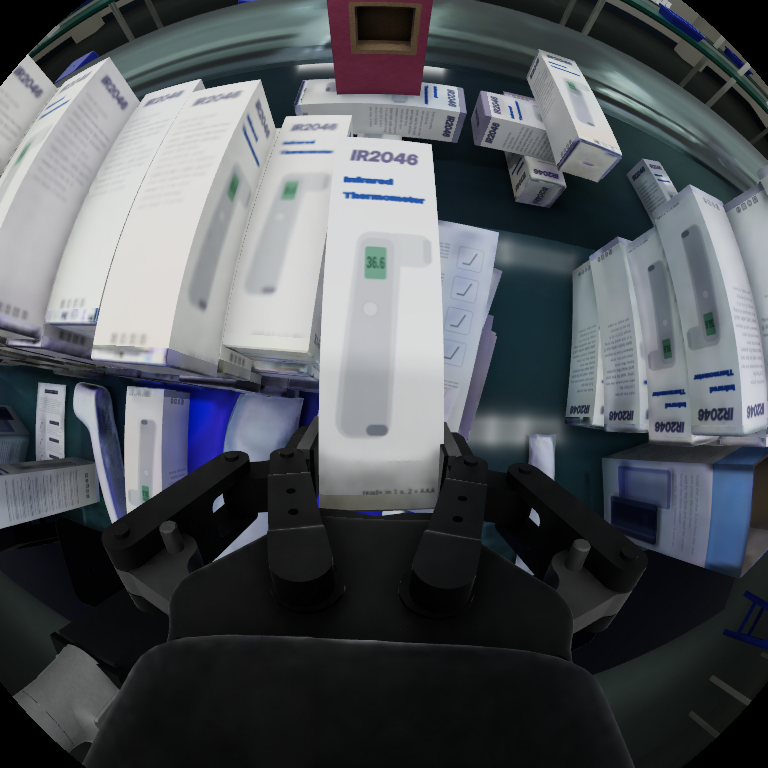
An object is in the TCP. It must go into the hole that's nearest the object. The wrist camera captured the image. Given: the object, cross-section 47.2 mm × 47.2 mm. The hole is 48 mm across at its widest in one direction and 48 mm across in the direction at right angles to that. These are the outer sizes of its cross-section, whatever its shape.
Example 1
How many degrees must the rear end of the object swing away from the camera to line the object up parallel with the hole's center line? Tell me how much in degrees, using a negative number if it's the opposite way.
-1
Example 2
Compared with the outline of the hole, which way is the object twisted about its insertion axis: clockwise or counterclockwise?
It's twisted clockwise.
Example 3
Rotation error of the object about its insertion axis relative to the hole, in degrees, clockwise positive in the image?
+6
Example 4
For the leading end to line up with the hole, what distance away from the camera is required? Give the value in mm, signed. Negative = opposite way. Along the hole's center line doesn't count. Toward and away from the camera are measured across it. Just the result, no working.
-10
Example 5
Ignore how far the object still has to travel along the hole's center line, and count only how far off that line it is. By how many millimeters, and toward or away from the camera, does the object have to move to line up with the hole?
10 mm toward the camera.
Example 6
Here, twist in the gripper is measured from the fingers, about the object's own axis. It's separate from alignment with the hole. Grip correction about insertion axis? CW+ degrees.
-6°
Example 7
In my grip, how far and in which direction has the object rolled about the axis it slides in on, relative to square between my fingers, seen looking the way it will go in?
6° clockwise
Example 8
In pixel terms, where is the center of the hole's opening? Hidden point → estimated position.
(384,28)
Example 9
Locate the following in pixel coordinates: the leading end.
(379,166)
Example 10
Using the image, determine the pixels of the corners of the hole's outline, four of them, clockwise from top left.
(354,6), (415,7), (411,51), (356,50)
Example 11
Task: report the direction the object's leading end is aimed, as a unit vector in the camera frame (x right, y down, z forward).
[0.01, -1.00, 0.08]
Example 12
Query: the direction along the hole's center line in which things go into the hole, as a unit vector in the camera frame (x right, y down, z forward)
[0.02, -1.00, 0.09]
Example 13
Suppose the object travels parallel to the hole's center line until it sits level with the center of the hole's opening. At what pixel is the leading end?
(384,38)
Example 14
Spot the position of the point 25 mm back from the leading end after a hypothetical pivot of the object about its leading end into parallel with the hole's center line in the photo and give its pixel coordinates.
(378,200)
